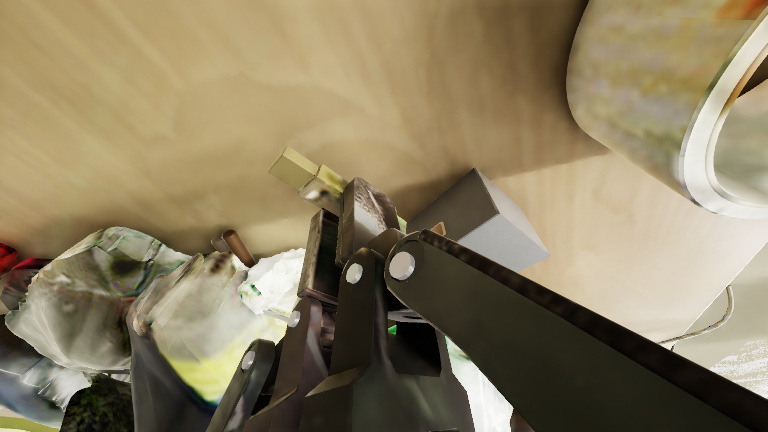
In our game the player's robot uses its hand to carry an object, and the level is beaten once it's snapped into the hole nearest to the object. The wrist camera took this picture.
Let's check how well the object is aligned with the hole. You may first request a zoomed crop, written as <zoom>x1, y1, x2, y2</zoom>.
<zoom>250, 130, 460, 340</zoom>
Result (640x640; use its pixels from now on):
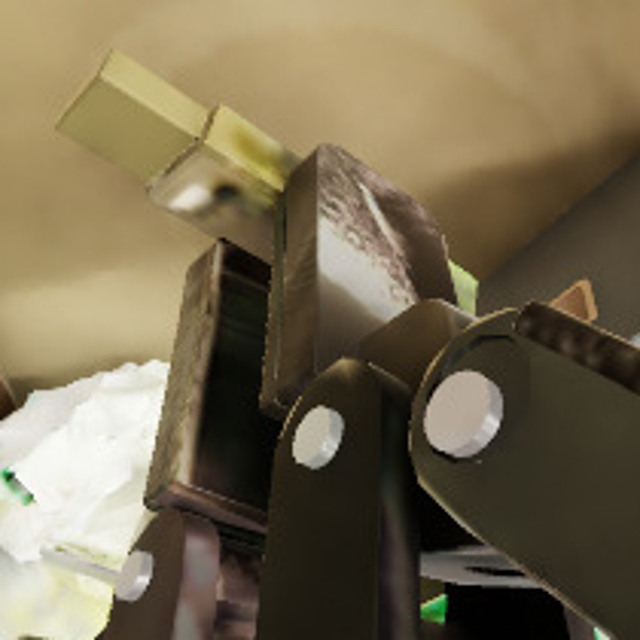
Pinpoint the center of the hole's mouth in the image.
(547, 328)
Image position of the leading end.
(437, 314)
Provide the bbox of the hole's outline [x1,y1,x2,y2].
[509, 283, 589, 372]
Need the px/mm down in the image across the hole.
6.3
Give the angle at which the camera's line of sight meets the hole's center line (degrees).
54°
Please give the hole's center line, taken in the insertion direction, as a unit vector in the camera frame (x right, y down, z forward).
[0.78, 0.48, 0.41]
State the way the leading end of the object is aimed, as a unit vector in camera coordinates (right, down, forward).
[0.71, 0.47, 0.52]
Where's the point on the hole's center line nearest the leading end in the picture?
(461, 274)
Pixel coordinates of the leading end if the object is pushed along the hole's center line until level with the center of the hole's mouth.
(525, 365)
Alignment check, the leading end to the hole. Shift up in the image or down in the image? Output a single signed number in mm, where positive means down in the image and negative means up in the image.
-6.9
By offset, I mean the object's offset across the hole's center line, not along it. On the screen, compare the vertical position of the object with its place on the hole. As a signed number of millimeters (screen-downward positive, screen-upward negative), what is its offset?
+6.9 mm
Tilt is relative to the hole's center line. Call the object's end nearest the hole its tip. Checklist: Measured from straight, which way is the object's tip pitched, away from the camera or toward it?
The tip is pitched 7° away from the camera.
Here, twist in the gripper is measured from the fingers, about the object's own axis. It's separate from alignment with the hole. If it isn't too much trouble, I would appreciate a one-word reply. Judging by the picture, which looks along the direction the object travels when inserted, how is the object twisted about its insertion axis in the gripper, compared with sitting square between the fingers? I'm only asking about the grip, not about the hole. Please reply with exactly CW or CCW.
CW
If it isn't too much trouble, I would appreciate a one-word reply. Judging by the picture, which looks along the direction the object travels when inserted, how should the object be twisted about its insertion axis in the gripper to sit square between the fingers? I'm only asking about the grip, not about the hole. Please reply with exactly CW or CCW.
CCW
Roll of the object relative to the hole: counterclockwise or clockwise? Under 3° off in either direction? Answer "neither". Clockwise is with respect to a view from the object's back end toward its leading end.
clockwise
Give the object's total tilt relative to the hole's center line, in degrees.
7°
